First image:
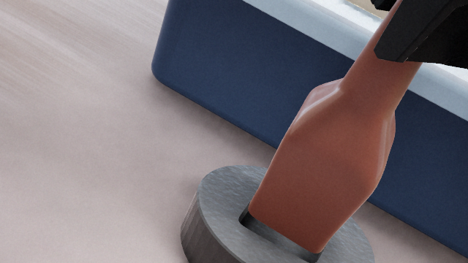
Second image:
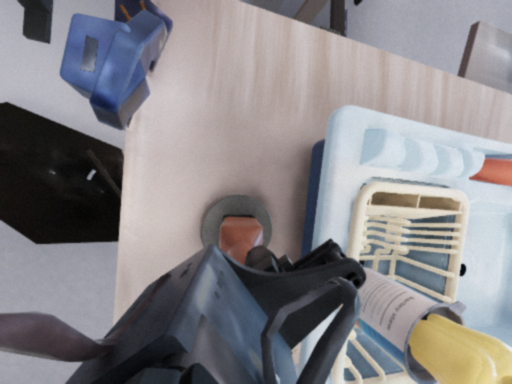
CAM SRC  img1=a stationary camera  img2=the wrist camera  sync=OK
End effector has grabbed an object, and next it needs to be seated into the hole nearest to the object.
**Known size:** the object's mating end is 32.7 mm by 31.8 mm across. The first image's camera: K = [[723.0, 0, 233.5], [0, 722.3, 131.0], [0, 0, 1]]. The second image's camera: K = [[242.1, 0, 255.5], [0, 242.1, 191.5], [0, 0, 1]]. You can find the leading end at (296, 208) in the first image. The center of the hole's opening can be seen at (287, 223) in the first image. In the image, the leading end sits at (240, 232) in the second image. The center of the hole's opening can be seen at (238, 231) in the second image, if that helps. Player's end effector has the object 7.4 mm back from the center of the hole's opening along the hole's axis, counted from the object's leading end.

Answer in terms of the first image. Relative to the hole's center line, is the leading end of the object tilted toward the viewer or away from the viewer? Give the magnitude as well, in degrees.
Away, 13°
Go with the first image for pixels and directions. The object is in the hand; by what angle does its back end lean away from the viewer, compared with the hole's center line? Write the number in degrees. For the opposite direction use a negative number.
-13
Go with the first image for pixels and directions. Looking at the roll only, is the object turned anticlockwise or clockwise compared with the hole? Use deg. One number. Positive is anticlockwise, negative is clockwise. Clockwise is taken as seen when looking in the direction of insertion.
2
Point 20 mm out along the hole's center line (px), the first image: (310, 182)
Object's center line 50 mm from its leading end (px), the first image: (356, 115)
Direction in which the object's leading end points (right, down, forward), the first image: [-0.34, 0.68, 0.65]
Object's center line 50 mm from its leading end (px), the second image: (241, 250)
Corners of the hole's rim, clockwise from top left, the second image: (222, 214), (255, 215), (253, 247), (220, 247)
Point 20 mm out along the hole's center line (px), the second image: (243, 235)
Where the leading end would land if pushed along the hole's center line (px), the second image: (238, 231)
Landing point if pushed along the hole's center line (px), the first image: (287, 223)
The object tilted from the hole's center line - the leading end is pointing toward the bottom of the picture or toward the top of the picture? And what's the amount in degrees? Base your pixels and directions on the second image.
Up, 2°
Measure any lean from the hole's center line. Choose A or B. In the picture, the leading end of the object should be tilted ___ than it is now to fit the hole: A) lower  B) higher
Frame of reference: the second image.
A
